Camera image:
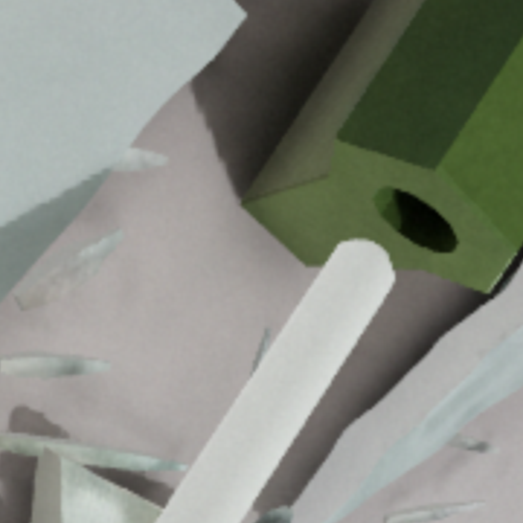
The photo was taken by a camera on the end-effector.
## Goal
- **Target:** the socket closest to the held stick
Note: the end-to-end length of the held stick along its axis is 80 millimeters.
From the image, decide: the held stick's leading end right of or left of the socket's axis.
left
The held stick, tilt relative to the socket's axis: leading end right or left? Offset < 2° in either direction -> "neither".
neither
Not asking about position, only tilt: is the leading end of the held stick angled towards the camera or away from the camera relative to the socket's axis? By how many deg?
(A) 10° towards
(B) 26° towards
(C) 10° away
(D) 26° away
C
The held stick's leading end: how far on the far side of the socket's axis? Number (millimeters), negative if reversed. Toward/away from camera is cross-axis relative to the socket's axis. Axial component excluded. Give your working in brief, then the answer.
Leading end at x=373, y=253, socket at x=414, y=220
Gap along the axis ≈ 7.1 mm
Pushed straight in, it lands at x=411, y=196
Its miss has a component of 17.9 px towards the camera
Scale that way ≈ 3.94 px/mm
Offset = 17.9 / 3.94 = 4.5 mm
=> -4.5
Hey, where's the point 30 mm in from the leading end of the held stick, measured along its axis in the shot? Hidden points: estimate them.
x=219, y=490
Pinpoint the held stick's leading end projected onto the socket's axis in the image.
x=378, y=276
